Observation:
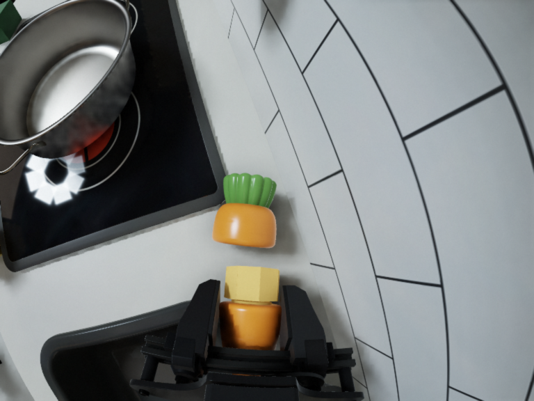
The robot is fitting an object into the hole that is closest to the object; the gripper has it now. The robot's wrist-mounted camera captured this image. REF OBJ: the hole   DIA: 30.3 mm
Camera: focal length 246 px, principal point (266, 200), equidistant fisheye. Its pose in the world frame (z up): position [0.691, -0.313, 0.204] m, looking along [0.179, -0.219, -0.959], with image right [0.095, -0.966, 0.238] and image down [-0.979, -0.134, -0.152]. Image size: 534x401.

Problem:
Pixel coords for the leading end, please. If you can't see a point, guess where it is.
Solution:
(253, 269)
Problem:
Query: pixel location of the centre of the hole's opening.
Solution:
(243, 244)
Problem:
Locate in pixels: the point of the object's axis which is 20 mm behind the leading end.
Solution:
(251, 303)
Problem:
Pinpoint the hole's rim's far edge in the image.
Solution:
(243, 244)
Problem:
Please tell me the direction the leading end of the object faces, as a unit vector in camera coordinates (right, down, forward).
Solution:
[0.05, -0.93, 0.36]
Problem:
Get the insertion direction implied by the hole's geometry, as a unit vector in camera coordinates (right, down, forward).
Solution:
[0.10, -0.98, 0.16]
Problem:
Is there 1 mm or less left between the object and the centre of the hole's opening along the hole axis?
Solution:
no
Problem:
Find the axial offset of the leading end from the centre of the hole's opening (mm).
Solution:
13.2
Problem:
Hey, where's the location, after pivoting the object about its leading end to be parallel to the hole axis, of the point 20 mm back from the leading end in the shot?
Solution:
(250, 302)
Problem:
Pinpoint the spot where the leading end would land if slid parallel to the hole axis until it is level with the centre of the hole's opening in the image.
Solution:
(255, 246)
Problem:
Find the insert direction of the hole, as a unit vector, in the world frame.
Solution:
[1.00, 0.00, 0.02]
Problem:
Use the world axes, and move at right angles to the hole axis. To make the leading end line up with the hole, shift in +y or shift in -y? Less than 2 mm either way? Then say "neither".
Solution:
+y
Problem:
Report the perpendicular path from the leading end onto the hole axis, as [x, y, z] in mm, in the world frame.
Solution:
[0.0, 7.2, -2.1]
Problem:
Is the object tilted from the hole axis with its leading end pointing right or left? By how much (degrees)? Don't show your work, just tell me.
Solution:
2 degrees left
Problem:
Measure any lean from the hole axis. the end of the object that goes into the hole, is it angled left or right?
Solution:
left
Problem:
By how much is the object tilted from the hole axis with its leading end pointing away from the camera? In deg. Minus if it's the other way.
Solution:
12
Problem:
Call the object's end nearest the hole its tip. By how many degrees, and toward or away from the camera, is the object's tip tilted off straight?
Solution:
12 degrees, away from the camera.
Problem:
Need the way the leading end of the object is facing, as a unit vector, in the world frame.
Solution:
[0.98, -0.01, -0.19]
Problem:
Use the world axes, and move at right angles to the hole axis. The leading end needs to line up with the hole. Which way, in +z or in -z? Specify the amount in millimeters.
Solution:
Unclear from this view: probably between 10.0 mm -z and 7.0 mm +z. I'd look again from closer, or from another side.
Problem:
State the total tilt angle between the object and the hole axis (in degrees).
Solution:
12
